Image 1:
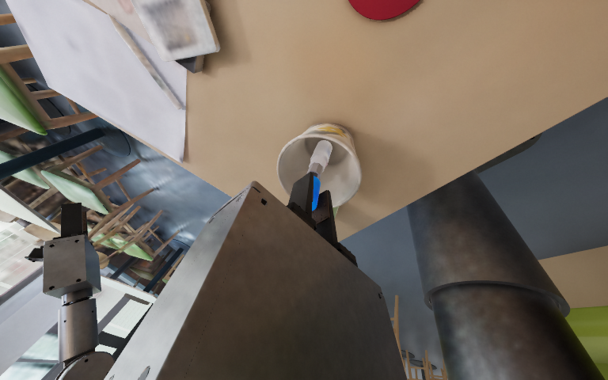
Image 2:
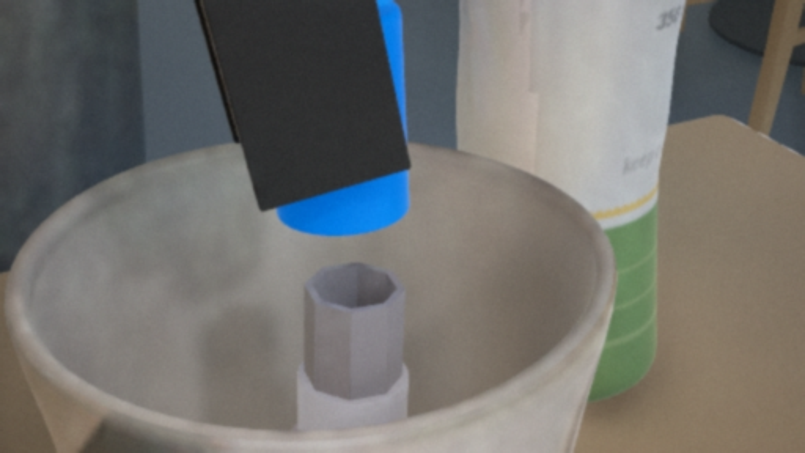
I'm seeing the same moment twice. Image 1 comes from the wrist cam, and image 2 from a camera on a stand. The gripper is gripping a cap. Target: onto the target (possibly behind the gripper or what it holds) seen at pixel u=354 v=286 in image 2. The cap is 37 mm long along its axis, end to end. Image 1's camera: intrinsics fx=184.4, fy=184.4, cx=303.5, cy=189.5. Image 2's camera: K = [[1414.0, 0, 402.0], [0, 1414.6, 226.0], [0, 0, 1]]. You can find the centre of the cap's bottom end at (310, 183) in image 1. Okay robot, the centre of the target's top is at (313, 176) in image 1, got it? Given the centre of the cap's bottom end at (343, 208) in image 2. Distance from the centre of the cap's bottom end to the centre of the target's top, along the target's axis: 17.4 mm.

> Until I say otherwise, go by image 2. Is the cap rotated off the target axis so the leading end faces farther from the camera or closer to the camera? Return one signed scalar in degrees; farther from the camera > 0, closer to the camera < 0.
-3
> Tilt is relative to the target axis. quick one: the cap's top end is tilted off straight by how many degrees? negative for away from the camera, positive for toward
-3°
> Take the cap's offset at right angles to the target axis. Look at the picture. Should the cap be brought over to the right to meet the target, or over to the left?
right
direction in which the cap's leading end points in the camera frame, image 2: [0.04, 0.91, 0.42]
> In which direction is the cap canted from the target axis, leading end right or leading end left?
right
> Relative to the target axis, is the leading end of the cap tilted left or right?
right
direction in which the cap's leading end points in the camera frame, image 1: [0.18, -0.67, 0.72]
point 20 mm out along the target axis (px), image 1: (309, 186)
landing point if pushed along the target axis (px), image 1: (314, 174)
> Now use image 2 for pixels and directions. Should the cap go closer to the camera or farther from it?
Farther
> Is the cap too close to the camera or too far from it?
Too close
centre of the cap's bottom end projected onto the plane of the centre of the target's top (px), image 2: (342, 292)
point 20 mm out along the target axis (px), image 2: (356, 190)
